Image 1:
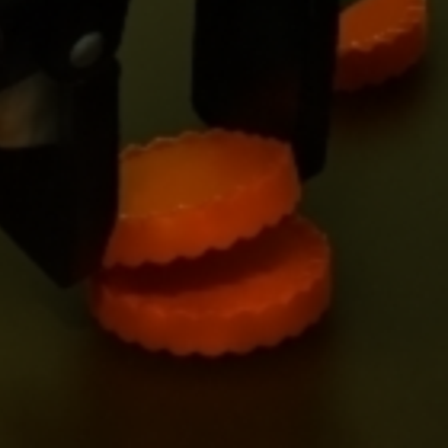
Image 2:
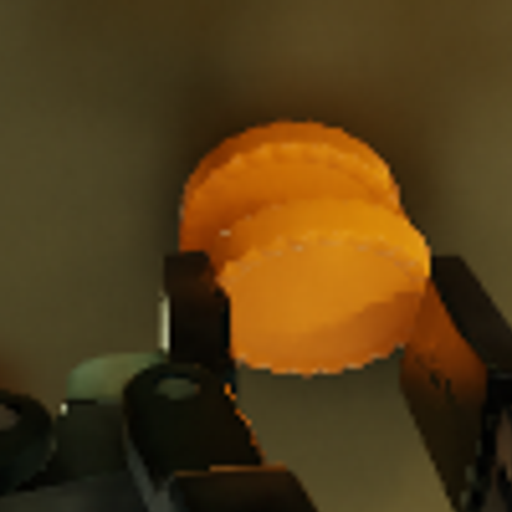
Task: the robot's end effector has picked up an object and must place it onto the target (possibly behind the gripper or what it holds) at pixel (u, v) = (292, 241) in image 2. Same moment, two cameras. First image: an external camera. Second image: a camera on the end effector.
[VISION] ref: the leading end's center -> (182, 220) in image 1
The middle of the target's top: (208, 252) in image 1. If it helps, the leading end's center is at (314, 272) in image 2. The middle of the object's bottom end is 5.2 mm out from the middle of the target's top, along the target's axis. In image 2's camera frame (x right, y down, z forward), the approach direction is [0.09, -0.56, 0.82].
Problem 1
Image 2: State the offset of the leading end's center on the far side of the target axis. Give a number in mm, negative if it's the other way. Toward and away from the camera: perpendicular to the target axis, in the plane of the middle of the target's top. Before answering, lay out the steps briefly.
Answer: Image 2: leading end at (314, 272), target at (292, 241)
Image 1: leading end at (182, 220), target at (208, 252)
Let g be the gap along the axis, d the offset away from image 2's camera, and s the offset to the right in image 2
s ≈ 2.8 mm
In image 2 it looks 4.4 mm out along the axis: 0.59 g + 0.81 d - 0.01 s = 4.4
In image 1 it looks 4.2 mm out along the axis: 0.88 g + 0.34 d - 0.34 s = 4.2
Solving: g = 5.2 mm, d = 1.7 mm
Answer: 1.7
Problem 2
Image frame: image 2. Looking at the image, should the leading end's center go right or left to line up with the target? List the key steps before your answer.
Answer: Leading end at (314, 272), target at (292, 241)
Gap along the axis ≈ 5.2 mm
Pushed straight on, it lands at (312, 249)
Its miss has a component of 19.6 px right
Scale that way ≈ 7.01 px/mm
Offset = 19.6 / 7.01 = 2.8 mm
Answer: Left
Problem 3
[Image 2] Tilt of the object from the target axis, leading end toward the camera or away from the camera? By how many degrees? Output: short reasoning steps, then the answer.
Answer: Leading end at (314, 272)
10 mm back along its center line: (321, 330)
If it were straight, that would be at (318, 317)
The difference has a component of 14.5 px away from the camera
At about 5.76 px/mm, that's 14.5 / 5.76 = 2.5 mm
Its tail end leans asin(2.5 / 10) = 14° that way, so its leading end points toward the camera
Answer: 14° toward
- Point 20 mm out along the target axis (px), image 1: (203, 116)
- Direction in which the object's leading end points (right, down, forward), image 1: [0.24, 0.93, 0.27]
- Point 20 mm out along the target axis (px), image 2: (298, 332)
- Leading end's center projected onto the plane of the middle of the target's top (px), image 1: (183, 255)
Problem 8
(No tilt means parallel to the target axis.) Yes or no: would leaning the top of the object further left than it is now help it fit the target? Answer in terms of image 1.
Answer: no
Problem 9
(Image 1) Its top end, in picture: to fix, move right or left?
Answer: right
